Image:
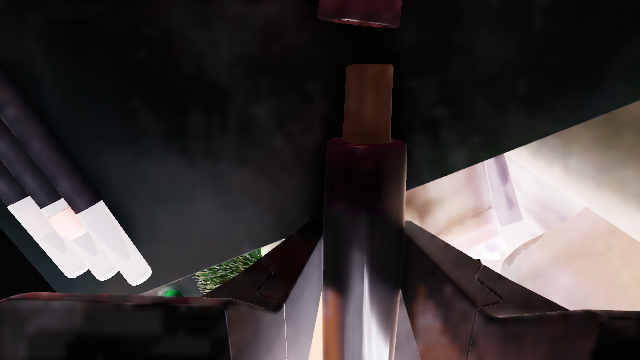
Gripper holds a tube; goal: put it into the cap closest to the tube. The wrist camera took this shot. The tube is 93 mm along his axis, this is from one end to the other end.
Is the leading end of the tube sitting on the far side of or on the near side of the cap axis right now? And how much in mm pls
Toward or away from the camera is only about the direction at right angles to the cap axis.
Hard to tell from this view: probably between 8.0 mm to the near side and 6.0 mm to the far side. A closer look or another angle would help.
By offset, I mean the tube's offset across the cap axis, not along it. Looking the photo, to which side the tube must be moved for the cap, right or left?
Left
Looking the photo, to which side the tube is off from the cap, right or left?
Right
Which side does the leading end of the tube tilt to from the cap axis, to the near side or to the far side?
Far side
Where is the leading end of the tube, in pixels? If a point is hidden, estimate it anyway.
(369, 64)
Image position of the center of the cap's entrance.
(357, 23)
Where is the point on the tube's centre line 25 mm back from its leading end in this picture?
(365, 162)
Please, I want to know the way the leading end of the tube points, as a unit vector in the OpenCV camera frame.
[0.00, -0.96, -0.27]
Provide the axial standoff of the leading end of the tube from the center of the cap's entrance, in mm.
8.9
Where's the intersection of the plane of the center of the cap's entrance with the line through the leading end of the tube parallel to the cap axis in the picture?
(375, 26)
